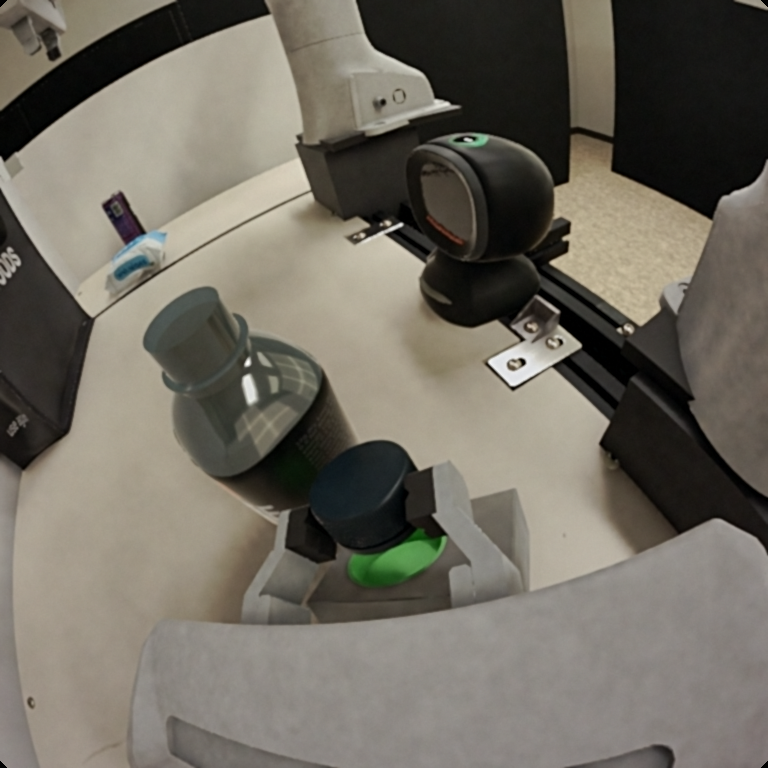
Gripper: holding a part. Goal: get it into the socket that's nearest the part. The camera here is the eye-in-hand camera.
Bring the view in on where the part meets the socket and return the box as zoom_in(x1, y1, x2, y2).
zoom_in(260, 340, 580, 660)
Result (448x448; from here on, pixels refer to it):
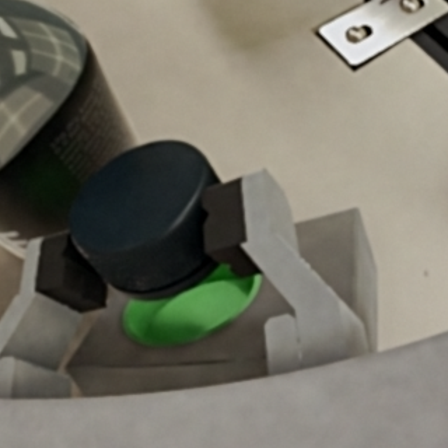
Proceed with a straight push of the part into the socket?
Not yet. Swing the part's tail end 7° to the right and 16° further from the camera, pivoting on its leading end. Move the part 1.7 mm to the left and 18.6 mm further from the camera. Then guide it straight in.
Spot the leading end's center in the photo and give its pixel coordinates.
(168, 239)
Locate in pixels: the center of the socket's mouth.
(190, 295)
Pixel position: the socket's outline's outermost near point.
(207, 330)
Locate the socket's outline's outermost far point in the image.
(175, 266)
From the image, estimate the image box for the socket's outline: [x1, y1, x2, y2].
[128, 254, 254, 341]
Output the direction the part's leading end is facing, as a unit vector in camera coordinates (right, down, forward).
[0.43, 0.80, 0.41]
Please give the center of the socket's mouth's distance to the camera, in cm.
16.8 cm
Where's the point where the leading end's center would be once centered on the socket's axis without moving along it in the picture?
(151, 217)
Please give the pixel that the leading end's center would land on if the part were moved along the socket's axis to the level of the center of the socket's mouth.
(210, 322)
